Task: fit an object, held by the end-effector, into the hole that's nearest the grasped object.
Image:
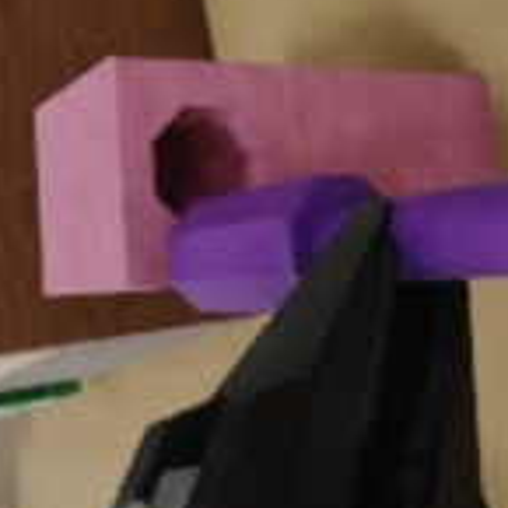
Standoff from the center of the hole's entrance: 2.7 mm

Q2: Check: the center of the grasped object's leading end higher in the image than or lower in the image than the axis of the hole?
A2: Lower

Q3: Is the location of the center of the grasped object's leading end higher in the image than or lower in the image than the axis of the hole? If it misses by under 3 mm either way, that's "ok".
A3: Lower
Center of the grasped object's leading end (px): (215, 255)

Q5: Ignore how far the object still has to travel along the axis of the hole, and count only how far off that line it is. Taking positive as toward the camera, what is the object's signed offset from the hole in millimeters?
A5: +4.5 mm
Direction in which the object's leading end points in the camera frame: [-0.41, 0.08, 0.91]
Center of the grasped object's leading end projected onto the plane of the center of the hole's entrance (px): (208, 256)
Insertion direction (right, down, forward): [-0.43, 0.11, 0.89]
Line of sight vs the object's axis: 25°

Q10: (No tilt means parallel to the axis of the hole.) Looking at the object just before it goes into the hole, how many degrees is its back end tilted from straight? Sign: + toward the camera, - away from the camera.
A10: +2°
